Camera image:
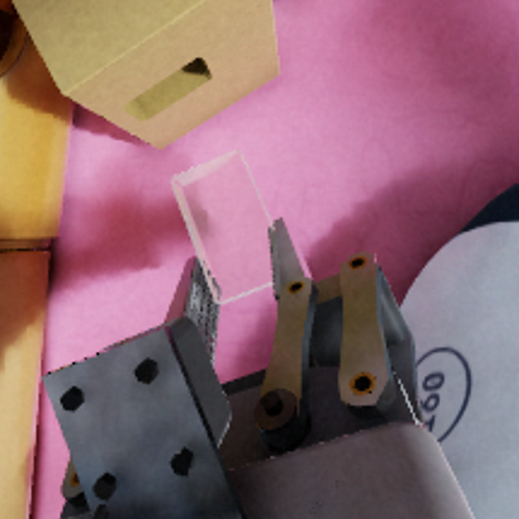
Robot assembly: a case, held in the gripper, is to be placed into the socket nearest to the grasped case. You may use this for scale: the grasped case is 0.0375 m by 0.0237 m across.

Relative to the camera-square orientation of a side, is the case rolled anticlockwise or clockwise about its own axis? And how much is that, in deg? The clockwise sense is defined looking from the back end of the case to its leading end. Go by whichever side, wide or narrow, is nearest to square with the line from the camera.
5° anticlockwise
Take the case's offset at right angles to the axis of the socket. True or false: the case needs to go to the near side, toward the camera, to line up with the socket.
True
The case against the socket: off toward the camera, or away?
away
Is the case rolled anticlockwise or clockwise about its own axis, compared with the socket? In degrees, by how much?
3° clockwise
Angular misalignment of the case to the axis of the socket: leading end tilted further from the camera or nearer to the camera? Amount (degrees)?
6° further
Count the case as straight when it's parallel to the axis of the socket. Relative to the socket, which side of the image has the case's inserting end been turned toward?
Right
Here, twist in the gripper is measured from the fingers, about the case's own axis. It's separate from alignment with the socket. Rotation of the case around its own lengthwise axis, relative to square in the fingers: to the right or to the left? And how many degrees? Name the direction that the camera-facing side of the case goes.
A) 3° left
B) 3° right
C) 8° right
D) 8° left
C
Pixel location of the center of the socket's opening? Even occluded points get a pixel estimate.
(169, 91)
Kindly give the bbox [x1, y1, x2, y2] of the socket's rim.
[120, 54, 214, 123]
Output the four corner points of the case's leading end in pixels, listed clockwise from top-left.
(166, 176), (238, 144), (244, 158), (179, 186)
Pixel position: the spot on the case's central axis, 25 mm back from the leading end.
(226, 213)
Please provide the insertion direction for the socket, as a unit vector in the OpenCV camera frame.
[-0.50, -0.85, 0.17]
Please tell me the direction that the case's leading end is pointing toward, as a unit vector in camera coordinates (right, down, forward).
[-0.36, -0.89, 0.27]
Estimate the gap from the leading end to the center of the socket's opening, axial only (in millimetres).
33.9
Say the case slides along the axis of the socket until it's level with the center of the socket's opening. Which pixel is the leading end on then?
(174, 110)
